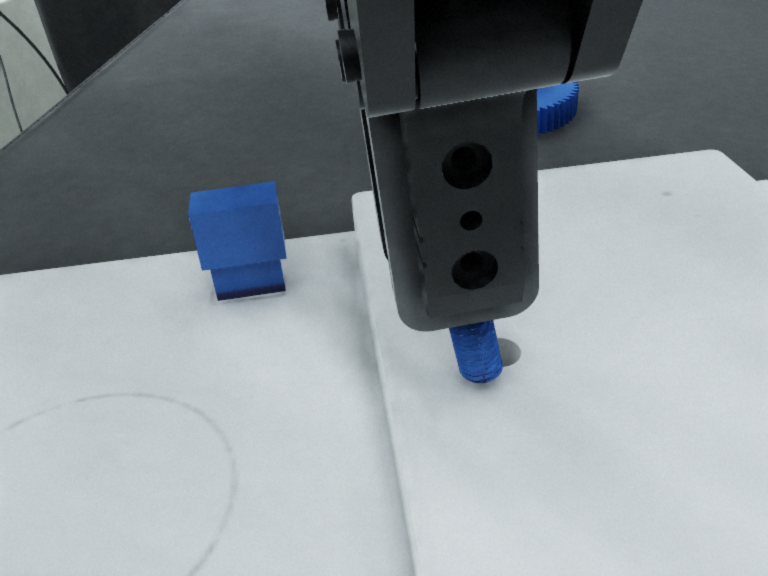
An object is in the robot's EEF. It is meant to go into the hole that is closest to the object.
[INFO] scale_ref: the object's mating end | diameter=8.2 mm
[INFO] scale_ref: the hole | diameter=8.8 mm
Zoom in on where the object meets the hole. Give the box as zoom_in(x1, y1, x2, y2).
zoom_in(390, 300, 560, 470)
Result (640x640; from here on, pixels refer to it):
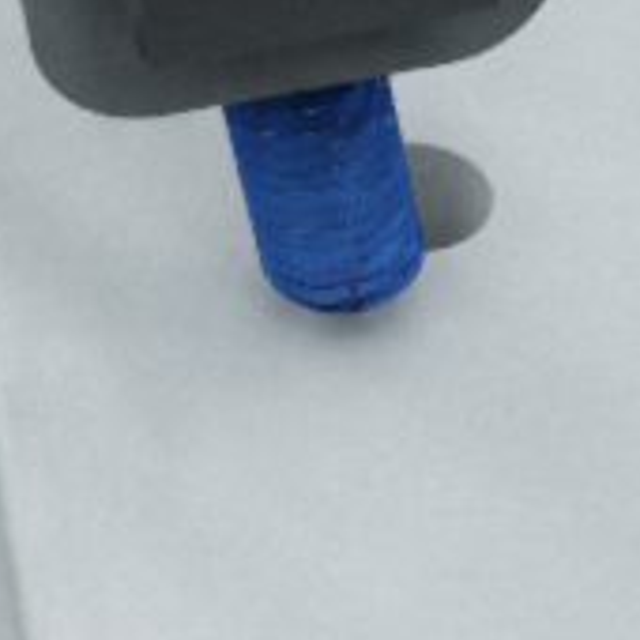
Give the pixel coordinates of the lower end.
(343, 258)
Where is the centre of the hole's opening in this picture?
(405, 194)
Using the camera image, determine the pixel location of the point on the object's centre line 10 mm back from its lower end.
(308, 114)
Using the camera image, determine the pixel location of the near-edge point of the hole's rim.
(405, 250)
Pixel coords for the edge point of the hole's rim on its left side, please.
(319, 192)
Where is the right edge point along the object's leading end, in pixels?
(426, 250)
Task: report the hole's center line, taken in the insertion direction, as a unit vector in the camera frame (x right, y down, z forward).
[0.07, 0.82, 0.57]
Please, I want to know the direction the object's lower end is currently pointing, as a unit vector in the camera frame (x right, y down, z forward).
[0.25, 0.75, 0.61]
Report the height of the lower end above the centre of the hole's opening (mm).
2
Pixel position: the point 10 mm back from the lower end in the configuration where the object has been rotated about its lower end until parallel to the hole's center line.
(343, 100)
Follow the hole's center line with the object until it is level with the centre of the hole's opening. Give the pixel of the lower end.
(343, 283)
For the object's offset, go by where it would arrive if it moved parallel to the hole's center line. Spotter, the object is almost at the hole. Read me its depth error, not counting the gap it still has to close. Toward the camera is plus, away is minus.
+7 mm
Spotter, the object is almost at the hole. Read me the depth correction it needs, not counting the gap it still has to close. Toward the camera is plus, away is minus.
-7 mm
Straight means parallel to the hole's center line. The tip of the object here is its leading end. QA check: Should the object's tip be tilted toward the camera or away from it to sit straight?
The tip should be tilted 6° toward the camera.
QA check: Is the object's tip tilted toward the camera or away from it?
The tip is tilted 6° away from the camera.
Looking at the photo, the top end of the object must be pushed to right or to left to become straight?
right
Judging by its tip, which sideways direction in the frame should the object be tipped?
Left
